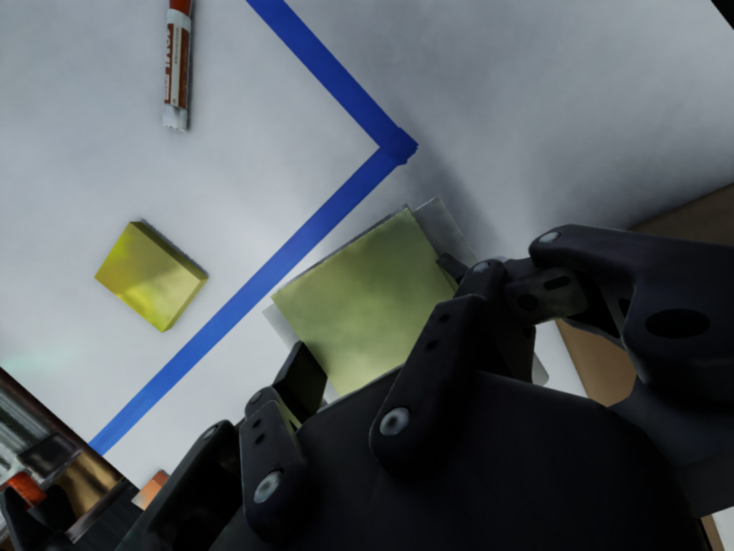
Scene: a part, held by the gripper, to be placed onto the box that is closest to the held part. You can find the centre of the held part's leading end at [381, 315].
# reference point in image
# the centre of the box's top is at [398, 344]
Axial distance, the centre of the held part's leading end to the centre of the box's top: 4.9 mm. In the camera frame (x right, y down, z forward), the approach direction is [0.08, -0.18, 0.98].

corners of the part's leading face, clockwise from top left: [277, 291], [408, 206], [488, 340], [358, 408]
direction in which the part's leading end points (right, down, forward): [0.09, -0.19, 0.98]
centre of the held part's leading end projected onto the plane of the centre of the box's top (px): [381, 312]

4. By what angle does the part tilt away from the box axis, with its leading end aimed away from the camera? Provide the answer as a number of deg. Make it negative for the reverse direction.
-0.4

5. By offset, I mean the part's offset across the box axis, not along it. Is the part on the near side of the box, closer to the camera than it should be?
Yes

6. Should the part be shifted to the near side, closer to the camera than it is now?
No
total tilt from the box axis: 0.6 degrees
